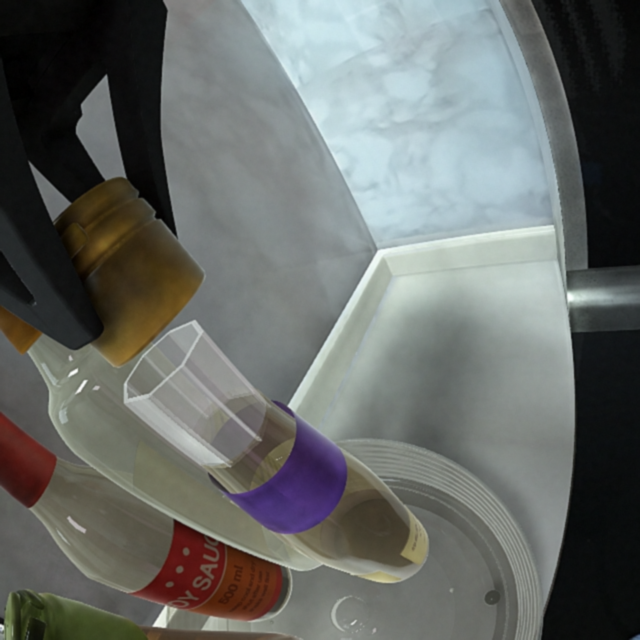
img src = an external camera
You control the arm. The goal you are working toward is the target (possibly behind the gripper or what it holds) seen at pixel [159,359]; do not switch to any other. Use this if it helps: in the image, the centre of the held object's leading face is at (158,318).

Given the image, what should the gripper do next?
Swing the held object's tail end 3.5° up in the image and 5.3° towards the camera, pivoting on its leading end. Shift the held object 6.7 mm down in the image and 4.3 mm towards the camera. Then push it straight on.
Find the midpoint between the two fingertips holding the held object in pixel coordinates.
(129,293)
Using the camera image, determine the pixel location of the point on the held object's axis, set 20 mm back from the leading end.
(106,261)
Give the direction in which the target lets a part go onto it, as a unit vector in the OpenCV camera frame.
[0.45, 0.73, 0.51]
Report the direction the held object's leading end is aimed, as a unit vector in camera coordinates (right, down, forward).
[0.55, 0.70, 0.46]
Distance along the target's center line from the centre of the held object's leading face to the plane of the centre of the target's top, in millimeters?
6.7 mm
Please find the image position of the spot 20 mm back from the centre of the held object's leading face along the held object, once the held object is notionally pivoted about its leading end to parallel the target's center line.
(110,257)
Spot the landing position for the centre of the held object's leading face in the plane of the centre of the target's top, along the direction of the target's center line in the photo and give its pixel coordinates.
(174,337)
